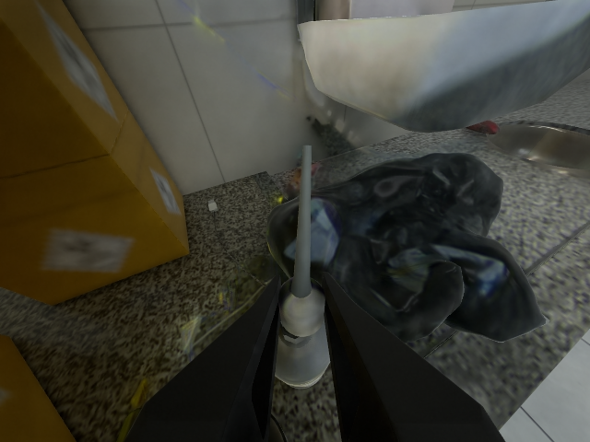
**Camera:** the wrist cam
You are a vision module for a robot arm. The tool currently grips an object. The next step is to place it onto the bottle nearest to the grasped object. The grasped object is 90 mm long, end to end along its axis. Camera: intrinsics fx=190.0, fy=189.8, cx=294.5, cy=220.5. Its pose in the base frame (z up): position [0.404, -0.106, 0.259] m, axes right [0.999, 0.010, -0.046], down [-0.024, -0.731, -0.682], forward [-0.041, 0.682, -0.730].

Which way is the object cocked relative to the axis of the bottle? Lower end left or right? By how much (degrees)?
Left, 1.7°
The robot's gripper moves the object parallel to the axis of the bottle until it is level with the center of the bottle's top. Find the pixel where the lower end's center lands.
[302, 319]
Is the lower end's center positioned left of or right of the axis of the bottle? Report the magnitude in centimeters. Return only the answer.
Right, 0.5 cm
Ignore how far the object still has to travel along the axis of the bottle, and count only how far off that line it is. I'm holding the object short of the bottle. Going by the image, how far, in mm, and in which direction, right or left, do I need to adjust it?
5 mm, left
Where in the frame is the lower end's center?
[302, 314]
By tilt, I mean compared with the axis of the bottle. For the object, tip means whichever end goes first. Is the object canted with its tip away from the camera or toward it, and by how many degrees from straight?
Tip toward the camera, 13.1°
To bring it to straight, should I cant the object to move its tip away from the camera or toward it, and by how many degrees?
Tip away from the camera, 13.1°
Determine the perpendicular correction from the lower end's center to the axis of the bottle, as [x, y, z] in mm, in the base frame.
[-5.0, -0.4, 0.0]
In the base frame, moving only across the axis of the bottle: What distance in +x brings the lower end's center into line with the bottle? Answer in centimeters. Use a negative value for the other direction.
-0.5
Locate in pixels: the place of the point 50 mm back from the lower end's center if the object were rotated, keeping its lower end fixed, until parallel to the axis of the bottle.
[299, 272]
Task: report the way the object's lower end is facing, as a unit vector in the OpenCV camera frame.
[0.04, 0.83, 0.55]
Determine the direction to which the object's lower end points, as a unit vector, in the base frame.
[0.00, -0.23, -0.97]
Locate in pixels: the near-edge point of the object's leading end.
[305, 336]
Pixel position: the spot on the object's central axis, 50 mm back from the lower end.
[299, 249]
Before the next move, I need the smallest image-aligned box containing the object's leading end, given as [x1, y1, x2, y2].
[280, 295, 323, 336]
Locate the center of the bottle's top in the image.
[294, 320]
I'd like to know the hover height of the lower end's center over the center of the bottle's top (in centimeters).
1.1 cm
